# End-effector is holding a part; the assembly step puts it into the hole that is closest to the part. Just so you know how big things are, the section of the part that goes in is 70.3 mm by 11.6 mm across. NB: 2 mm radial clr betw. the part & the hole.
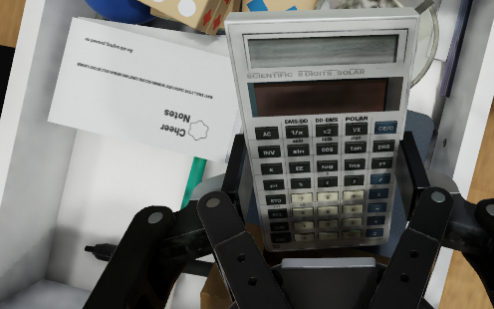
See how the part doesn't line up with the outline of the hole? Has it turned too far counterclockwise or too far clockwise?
counterclockwise
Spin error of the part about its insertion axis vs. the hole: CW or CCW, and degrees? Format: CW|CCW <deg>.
CCW 12
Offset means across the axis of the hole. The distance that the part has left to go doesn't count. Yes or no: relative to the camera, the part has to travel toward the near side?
Yes
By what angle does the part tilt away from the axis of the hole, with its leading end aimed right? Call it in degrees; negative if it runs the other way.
11
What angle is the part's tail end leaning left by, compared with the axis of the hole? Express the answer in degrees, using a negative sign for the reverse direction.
11
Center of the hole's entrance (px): (324, 265)
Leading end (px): (326, 241)
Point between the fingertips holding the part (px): (324, 138)
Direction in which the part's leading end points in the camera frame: [0.01, 0.81, 0.59]
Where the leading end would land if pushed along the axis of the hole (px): (324, 248)
